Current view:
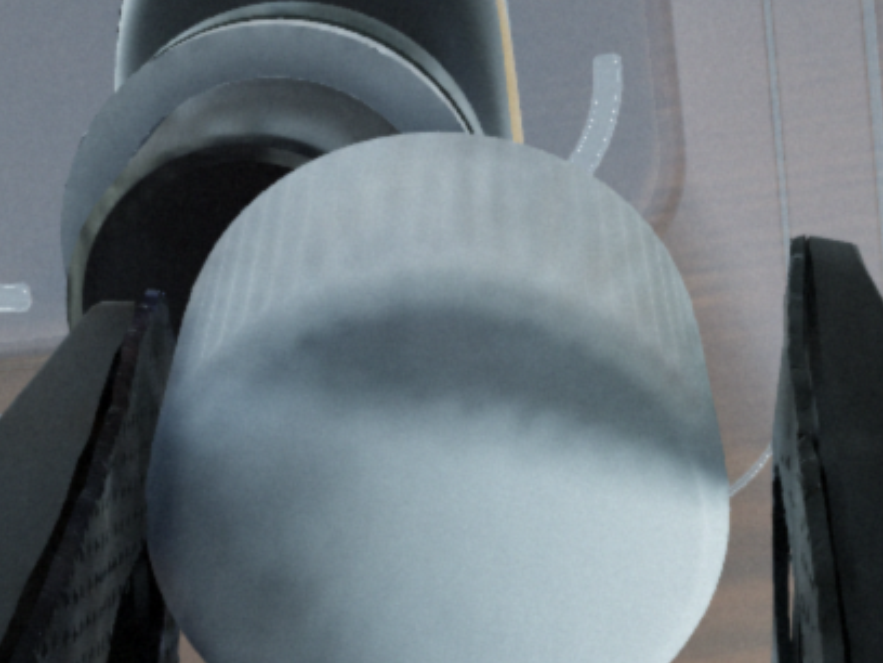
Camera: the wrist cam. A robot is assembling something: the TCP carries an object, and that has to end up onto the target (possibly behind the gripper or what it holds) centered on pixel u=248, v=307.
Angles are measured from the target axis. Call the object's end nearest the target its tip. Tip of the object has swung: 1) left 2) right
1
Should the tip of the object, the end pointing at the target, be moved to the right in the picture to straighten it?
Yes
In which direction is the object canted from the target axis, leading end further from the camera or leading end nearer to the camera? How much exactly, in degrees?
Nearer, 12 degrees
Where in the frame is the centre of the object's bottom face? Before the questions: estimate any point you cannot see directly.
(440, 365)
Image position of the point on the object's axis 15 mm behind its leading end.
(436, 525)
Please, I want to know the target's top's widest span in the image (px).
369 px
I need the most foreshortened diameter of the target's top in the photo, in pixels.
348 px
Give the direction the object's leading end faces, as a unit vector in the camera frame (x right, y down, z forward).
[0.00, -0.38, 0.93]
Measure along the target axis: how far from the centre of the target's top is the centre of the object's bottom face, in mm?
4 mm
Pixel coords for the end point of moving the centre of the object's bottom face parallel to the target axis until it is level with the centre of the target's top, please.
(442, 343)
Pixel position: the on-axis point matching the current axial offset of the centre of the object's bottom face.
(239, 328)
